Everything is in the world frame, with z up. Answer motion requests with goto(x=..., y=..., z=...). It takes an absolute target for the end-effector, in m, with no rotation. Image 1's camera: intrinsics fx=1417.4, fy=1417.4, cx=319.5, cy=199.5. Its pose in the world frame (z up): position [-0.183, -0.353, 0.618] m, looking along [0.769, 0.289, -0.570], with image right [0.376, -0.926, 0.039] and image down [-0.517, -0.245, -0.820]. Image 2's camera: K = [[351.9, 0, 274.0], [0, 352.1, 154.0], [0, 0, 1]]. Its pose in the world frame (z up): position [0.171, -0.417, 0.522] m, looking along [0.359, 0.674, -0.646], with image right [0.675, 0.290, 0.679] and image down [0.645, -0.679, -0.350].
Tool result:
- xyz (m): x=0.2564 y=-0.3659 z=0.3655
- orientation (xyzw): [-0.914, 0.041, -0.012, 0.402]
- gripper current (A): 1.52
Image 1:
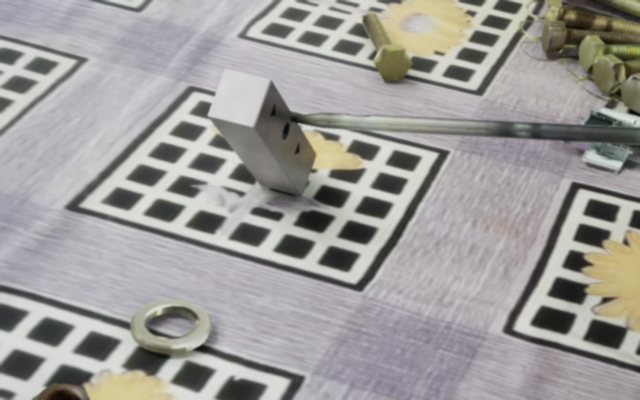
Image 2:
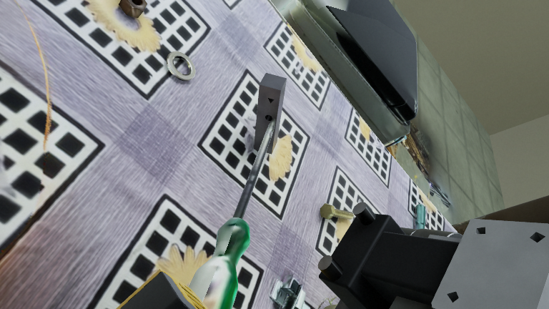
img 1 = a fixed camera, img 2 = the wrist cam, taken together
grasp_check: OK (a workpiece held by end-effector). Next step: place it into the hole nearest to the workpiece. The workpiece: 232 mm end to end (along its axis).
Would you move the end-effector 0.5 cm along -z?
goto(x=0.2564, y=-0.3659, z=0.3605)
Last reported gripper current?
1.52 A
